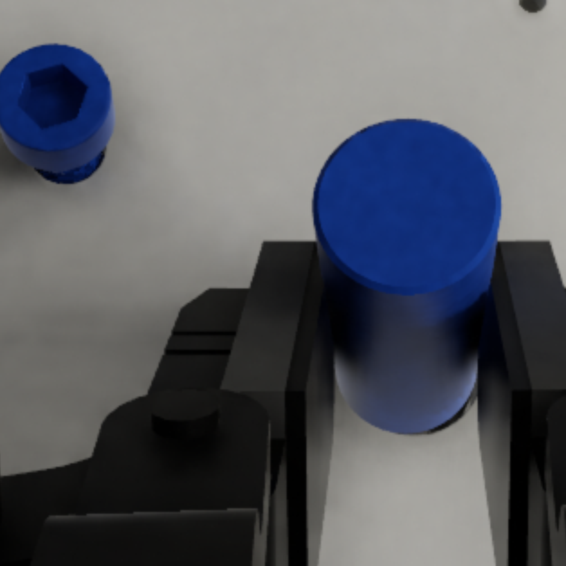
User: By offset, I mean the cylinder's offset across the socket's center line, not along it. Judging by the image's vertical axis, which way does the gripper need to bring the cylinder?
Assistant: Up
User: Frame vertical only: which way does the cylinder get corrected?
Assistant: Toward the top
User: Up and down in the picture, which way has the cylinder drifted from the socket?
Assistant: Down
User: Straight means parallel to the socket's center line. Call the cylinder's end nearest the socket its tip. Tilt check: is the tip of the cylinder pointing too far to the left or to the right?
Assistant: right
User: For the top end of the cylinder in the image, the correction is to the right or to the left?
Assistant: right
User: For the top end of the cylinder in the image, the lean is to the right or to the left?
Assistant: left
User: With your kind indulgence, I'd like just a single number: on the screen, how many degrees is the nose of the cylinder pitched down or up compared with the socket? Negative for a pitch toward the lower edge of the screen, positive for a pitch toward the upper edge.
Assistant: -5°
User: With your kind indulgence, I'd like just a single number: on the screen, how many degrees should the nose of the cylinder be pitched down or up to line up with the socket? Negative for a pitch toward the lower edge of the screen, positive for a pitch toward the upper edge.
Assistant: +5°
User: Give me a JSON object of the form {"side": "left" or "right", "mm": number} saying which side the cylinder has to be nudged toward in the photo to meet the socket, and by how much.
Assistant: {"side": "right", "mm": 2}
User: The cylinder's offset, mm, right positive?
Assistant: -2 mm
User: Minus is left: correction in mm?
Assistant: 2 mm
